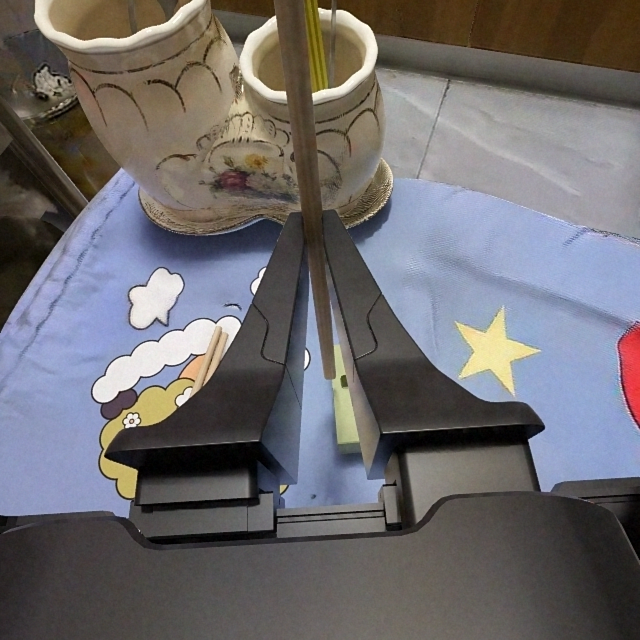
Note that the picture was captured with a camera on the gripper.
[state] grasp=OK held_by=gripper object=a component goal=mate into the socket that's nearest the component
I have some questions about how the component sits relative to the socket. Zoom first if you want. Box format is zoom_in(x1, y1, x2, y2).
zoom_in(270, 340, 370, 440)
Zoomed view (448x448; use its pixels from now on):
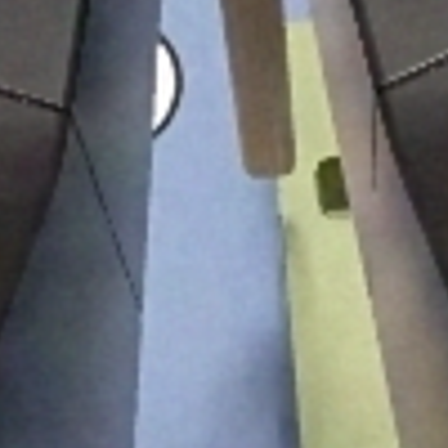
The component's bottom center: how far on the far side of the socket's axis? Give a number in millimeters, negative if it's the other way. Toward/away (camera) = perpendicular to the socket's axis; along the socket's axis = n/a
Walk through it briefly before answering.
Bottom at [268, 155], socket at [349, 186]
Gap along the axis ≈ 21.1 mm
Pushed straight in, it lands at [279, 206]
Its miss has a component of 10.0 px nearer to the camera
Scale that way ≈ 7.6 px/mm
Offset = 10.0 / 7.6 = 1.3 mm
Answer: -1.3
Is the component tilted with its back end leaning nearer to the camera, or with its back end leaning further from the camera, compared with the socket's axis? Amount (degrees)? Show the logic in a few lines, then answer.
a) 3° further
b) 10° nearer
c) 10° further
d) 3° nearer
If it were straight, the component would be seen about 18° from end-on
It's seen about 21° from end-on
Its back end leans 21 - 18 = 3° further from the camera, so its bottom points nearer to the camera
Answer: a
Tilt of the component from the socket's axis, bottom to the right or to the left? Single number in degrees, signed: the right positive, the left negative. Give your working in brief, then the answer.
Bottom at [268, 155]
30 mm back along its center line: [257, 53]
If it were straight, that would be at [250, 65]
The difference has a component of 9.0 px to the right
At about 9.57 px/mm, that's 9.0 / 9.57 = 0.9 mm
Its back end leans asin(0.9 / 30) = 2° that way, so its bottom points to the left
Answer: -2
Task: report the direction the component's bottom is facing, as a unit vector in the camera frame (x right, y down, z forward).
[0.06, 0.46, 0.89]
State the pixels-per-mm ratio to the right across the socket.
7.9
